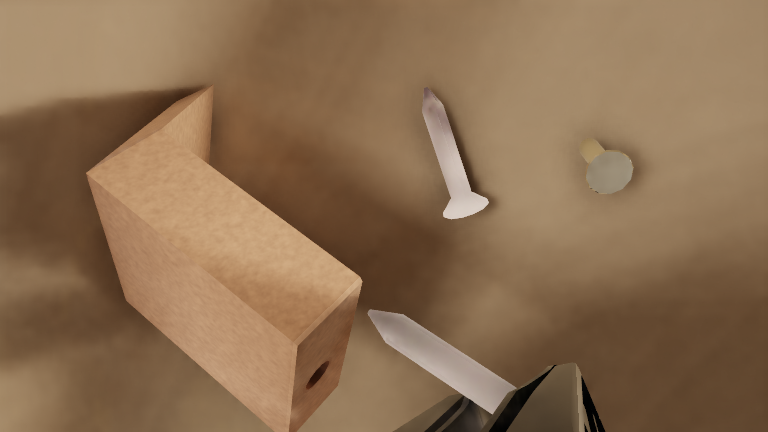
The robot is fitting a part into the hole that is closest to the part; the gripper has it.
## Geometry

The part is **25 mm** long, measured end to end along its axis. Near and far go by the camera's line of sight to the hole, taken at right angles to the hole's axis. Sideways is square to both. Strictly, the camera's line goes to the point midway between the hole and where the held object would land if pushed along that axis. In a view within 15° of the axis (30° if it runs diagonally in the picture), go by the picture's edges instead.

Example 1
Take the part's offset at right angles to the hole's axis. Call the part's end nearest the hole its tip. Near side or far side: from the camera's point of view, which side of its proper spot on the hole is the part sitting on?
Near side

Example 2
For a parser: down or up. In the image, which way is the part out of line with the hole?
up

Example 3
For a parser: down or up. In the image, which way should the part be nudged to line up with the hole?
down

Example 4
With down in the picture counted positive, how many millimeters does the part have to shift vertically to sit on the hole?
11.0 mm

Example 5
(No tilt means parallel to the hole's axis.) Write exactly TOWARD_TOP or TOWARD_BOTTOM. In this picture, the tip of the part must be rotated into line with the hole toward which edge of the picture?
TOWARD_TOP

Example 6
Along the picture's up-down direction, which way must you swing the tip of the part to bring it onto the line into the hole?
Upward

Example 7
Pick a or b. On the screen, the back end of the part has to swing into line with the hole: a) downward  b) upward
a

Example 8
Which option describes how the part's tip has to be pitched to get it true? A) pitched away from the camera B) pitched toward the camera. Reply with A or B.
B

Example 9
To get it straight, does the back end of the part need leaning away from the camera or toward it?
Away from the camera

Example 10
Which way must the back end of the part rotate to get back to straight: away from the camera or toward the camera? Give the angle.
Away from the camera, 4°
